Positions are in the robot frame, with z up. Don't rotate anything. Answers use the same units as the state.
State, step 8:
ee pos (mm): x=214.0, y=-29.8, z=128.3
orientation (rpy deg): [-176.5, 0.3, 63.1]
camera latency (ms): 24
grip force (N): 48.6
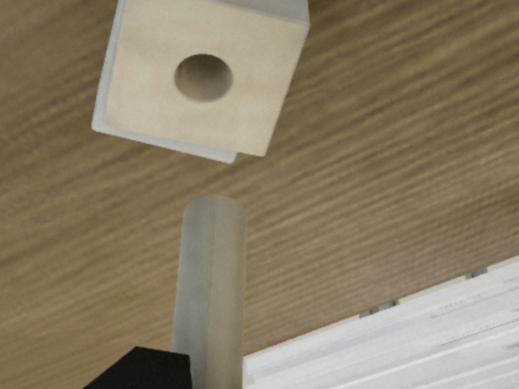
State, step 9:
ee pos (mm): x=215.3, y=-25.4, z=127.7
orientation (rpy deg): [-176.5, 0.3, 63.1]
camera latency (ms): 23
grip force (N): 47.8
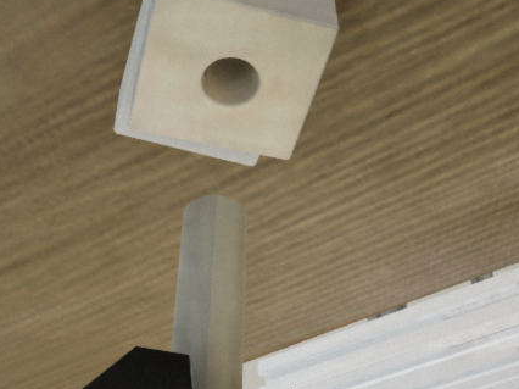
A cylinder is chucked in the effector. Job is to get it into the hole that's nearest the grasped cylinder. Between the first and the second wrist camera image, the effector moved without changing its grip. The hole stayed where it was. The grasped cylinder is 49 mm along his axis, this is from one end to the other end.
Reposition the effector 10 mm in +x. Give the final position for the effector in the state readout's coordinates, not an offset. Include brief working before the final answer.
Now at x=215.3, y=-25.4, z=127.7
Move by x=10.0, y=0.0, z=0.0
x: 215.3 + 10.0 = 225.3
y: -25.4 + 0.0 = -25.4
z: 127.7 + 0.0 = 127.7
Answer: x=225.3, y=-25.4, z=127.7
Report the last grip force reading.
47.8 N
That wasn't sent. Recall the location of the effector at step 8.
x=214.0, y=-29.8, z=128.3
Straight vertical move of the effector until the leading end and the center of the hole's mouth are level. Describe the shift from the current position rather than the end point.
x=0.0, y=0.0, z=-34.9
